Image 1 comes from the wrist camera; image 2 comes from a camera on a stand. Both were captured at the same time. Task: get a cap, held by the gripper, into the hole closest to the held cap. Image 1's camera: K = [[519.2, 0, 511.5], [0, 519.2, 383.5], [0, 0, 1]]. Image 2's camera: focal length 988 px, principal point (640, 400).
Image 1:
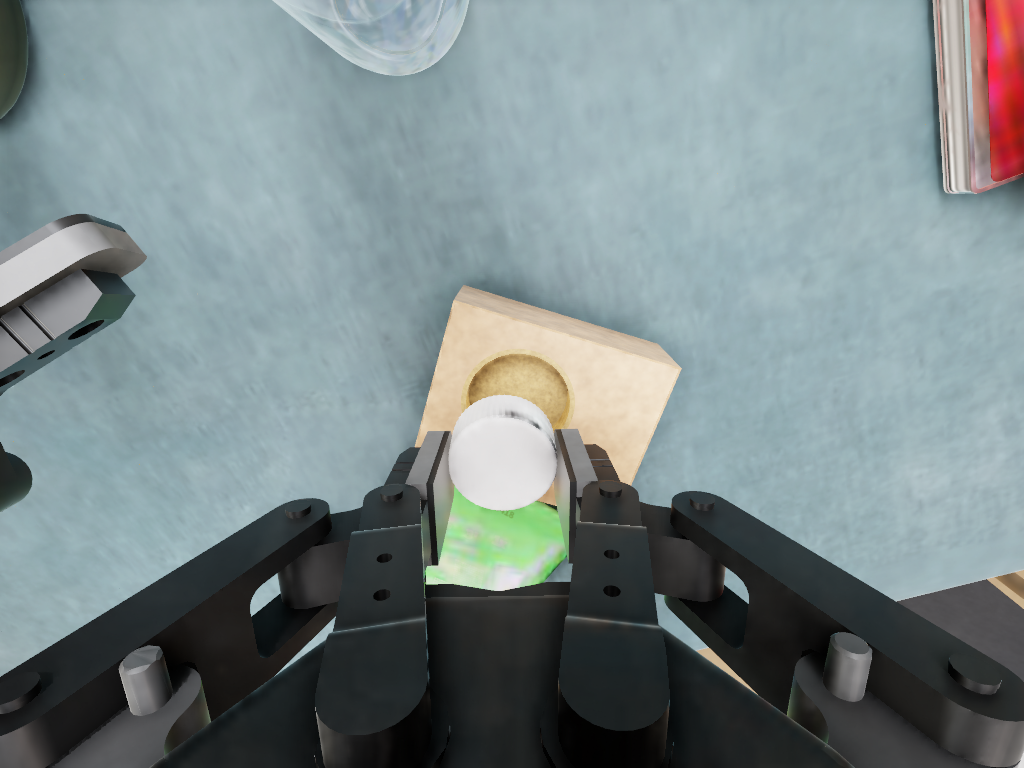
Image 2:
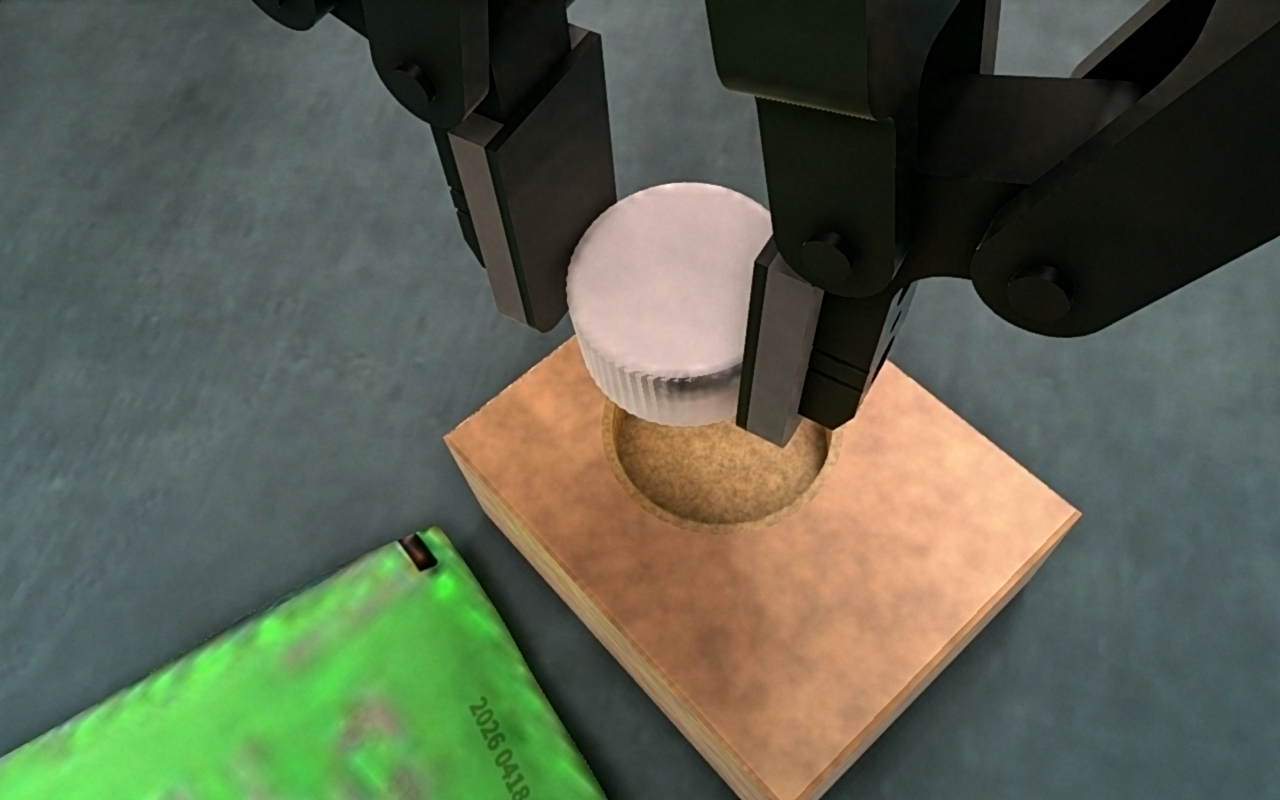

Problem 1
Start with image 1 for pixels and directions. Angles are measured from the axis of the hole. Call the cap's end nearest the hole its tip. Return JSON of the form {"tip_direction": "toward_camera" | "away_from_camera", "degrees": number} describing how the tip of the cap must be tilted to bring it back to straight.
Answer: {"tip_direction": "away_from_camera", "degrees": 3}
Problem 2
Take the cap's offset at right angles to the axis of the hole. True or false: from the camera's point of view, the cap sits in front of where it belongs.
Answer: False
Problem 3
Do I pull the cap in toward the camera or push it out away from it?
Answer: Pull it in toward the camera, 1.6 mm.
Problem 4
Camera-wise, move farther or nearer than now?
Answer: Nearer
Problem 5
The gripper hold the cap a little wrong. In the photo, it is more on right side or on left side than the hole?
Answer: Left side
